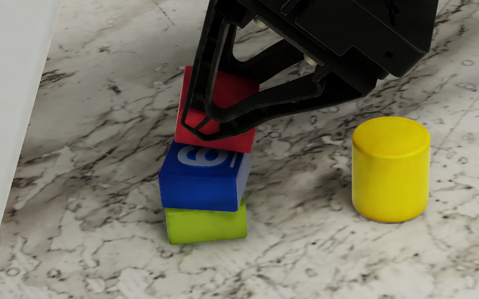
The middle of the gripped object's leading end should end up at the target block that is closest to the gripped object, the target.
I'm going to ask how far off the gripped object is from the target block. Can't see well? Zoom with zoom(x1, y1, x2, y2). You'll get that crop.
zoom(120, 70, 300, 250)
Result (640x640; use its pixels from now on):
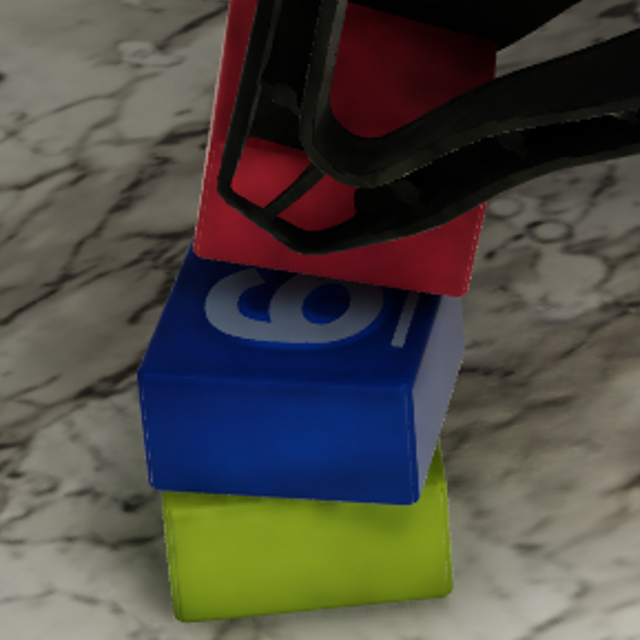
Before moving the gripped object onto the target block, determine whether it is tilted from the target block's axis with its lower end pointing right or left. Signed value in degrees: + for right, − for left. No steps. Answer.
-12
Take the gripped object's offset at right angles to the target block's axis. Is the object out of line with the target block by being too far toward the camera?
No
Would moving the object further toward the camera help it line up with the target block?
Yes
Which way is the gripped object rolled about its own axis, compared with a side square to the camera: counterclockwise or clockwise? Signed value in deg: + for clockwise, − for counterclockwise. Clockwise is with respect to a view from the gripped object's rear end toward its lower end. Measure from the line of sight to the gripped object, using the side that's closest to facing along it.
-3
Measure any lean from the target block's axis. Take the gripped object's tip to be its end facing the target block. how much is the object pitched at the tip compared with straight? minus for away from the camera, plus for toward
-6°
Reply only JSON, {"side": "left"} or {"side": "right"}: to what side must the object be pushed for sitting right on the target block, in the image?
{"side": "left"}
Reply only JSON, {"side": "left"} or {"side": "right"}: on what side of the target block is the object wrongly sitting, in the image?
{"side": "right"}
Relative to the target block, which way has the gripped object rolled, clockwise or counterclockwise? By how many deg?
8° counterclockwise
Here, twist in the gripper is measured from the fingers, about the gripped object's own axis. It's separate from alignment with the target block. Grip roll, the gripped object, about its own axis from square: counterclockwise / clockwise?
Counterclockwise
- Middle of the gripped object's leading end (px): [337, 195]
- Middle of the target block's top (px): [299, 302]
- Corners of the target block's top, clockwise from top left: [195, 220], [461, 233], [411, 389], [131, 373]
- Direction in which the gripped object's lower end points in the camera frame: [-0.16, 0.78, 0.61]
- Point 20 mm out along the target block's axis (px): [286, 140]
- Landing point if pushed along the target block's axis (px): [340, 235]
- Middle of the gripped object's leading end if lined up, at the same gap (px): [296, 261]
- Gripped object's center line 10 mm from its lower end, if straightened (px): [331, 116]
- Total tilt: 14°
